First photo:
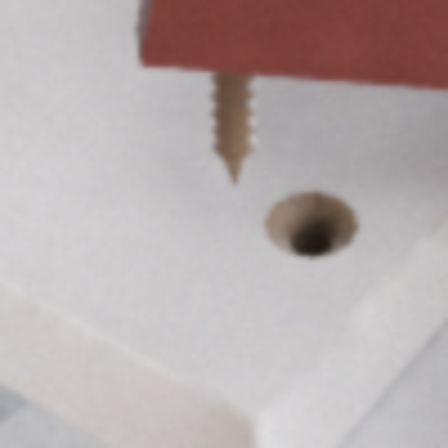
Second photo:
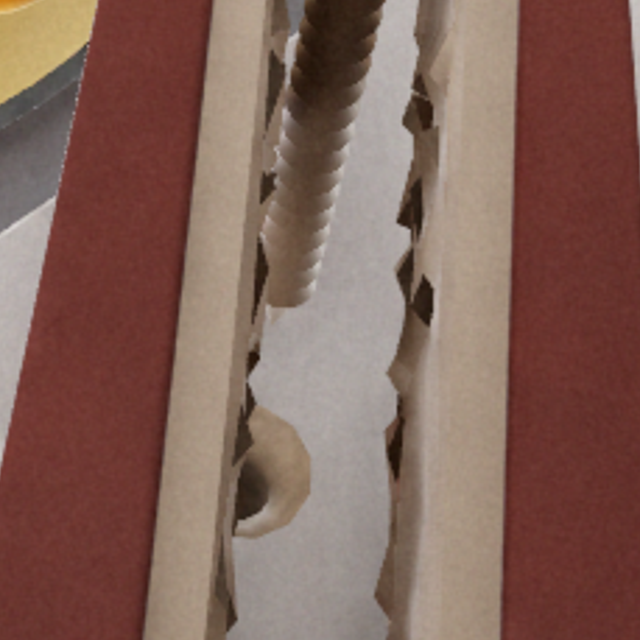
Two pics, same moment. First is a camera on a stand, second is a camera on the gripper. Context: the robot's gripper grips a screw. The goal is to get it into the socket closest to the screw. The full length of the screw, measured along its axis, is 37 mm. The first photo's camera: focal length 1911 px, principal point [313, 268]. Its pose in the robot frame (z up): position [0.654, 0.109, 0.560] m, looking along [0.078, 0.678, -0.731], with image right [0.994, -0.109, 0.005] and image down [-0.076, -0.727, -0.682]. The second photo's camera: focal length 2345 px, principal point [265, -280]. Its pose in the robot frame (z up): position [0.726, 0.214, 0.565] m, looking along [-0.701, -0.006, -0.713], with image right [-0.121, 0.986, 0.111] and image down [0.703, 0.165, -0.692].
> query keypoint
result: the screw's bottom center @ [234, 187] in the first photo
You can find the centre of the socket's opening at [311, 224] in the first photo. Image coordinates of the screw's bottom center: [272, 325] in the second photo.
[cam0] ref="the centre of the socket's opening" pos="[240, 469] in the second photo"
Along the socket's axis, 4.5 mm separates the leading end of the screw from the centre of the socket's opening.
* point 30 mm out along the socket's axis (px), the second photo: [310, 155]
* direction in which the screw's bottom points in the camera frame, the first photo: [-0.01, 0.68, 0.73]
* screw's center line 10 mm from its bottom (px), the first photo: [232, 94]
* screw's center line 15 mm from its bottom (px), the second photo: [306, 171]
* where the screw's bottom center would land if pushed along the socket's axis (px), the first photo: [236, 226]
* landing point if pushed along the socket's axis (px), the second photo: [262, 366]
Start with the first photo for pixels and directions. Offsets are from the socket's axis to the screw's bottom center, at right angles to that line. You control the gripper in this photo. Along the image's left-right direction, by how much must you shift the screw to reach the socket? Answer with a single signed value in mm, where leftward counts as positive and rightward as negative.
-6.2 mm
